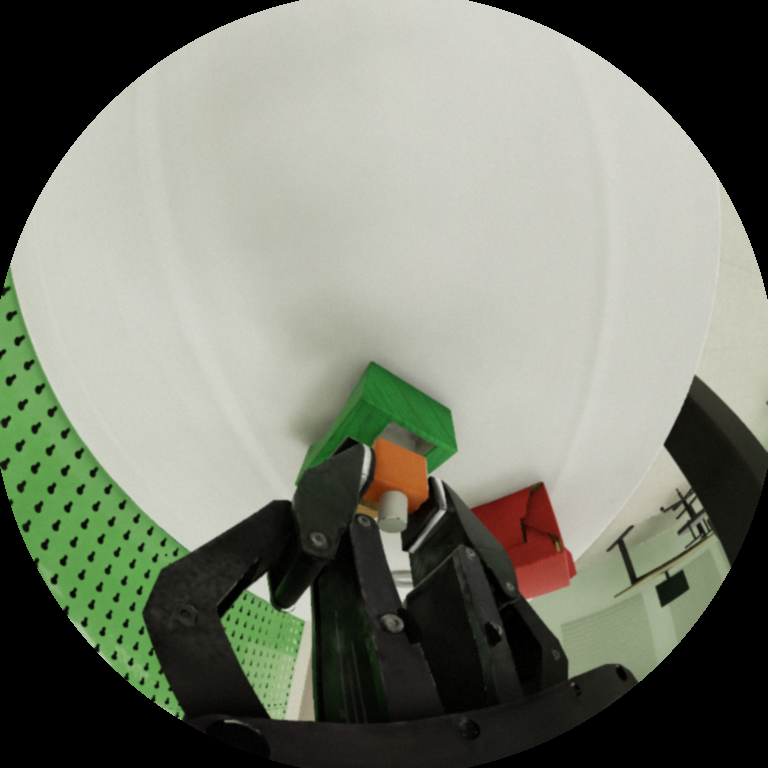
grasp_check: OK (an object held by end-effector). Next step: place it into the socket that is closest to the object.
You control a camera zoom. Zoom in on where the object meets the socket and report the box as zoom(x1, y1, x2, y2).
zoom(280, 340, 530, 590)
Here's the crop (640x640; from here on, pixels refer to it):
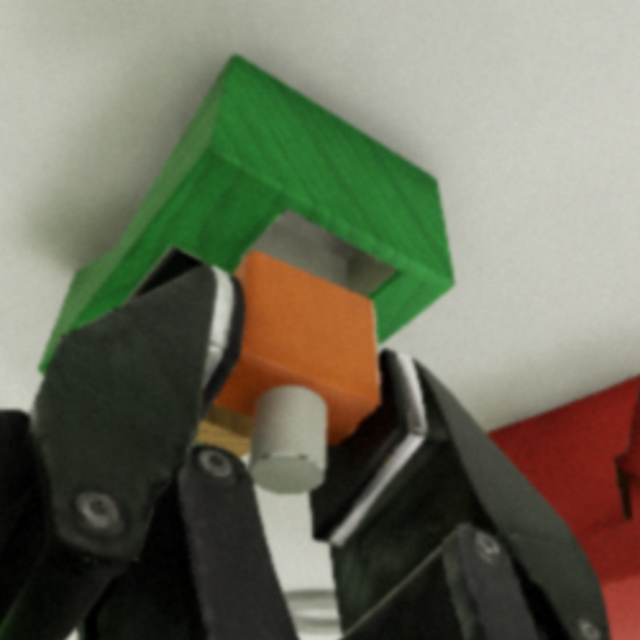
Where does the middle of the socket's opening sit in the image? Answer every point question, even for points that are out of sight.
(319, 267)
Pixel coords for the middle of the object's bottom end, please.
(297, 297)
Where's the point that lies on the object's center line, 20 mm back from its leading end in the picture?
(292, 386)
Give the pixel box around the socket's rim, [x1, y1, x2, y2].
[237, 209, 400, 317]
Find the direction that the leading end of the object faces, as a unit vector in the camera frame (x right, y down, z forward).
[0.07, -0.44, 0.90]
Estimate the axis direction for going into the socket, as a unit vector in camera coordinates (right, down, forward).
[0.08, -0.54, 0.84]
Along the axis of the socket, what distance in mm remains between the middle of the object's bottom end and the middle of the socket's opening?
15.2 mm
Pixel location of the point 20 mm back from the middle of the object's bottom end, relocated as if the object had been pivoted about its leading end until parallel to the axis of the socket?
(290, 395)
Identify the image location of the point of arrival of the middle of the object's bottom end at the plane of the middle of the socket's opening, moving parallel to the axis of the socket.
(301, 236)
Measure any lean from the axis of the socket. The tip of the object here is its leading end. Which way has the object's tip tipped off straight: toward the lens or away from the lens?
Away from the lens, by 6°.
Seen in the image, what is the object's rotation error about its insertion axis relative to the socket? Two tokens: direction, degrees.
anticlockwise 7
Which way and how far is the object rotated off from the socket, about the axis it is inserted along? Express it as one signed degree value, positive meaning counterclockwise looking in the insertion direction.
+7°
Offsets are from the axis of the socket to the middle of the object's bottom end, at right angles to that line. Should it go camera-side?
No.
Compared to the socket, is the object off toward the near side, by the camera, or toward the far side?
Toward the near side, 7.9 mm.
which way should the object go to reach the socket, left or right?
right
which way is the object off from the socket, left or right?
left
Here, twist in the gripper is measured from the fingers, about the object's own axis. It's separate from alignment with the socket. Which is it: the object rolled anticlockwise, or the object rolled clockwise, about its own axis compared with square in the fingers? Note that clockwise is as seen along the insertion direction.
anticlockwise
